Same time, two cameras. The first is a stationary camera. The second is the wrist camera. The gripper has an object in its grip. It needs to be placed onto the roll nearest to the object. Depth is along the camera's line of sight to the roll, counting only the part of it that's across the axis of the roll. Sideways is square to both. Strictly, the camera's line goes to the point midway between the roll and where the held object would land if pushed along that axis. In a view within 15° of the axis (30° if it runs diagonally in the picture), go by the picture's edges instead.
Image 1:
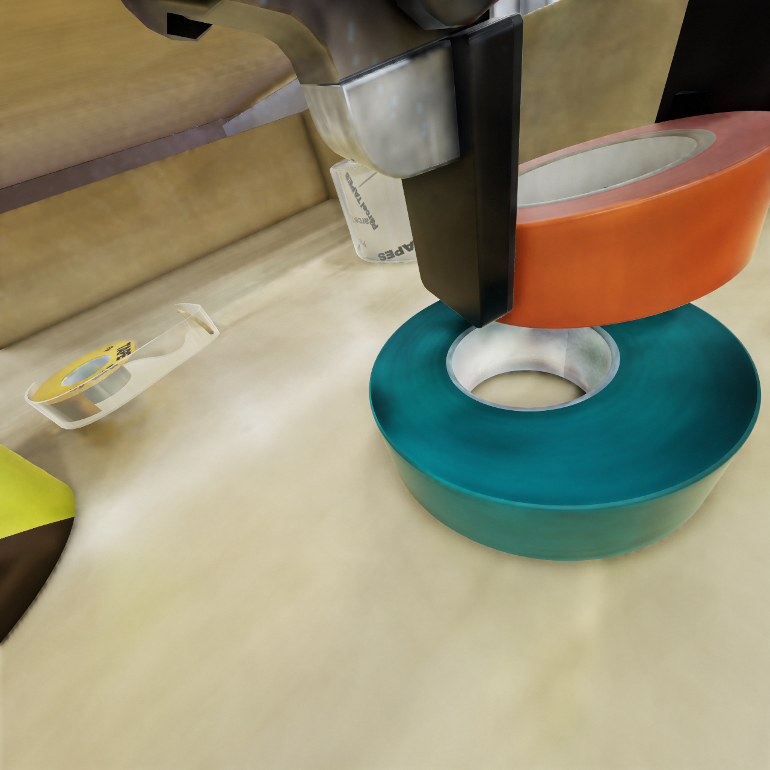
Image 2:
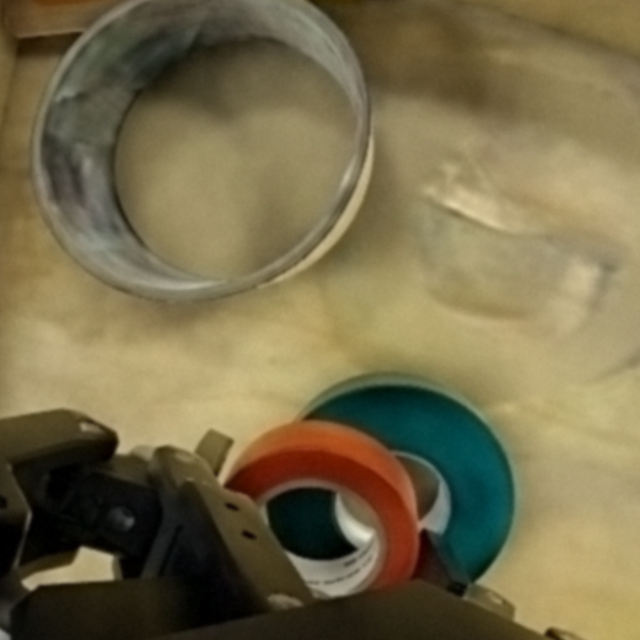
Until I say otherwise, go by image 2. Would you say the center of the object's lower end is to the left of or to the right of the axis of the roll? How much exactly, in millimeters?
20.2 mm left

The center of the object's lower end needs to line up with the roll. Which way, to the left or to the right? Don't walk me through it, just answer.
right

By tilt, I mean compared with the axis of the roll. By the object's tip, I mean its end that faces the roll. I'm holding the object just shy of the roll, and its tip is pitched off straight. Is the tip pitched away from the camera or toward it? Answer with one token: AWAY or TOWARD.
TOWARD

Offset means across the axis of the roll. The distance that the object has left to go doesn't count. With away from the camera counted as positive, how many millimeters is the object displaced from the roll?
-2.8 mm

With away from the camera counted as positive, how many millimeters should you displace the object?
2.8 mm
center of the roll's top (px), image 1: (524, 351)
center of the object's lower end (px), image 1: (580, 264)
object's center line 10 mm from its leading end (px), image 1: (581, 216)
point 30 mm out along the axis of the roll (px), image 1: (525, 206)
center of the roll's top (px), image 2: (391, 508)
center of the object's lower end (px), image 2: (318, 510)
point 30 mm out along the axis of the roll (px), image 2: (394, 555)
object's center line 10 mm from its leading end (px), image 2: (315, 528)
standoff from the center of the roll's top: 10.8 mm
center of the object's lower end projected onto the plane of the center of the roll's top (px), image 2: (321, 495)
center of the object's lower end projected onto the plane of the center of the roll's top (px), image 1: (575, 307)

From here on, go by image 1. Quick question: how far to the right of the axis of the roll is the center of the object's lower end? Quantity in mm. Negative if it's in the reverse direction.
9.9

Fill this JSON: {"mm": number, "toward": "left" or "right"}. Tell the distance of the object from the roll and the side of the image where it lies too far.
{"mm": 9.9, "toward": "right"}
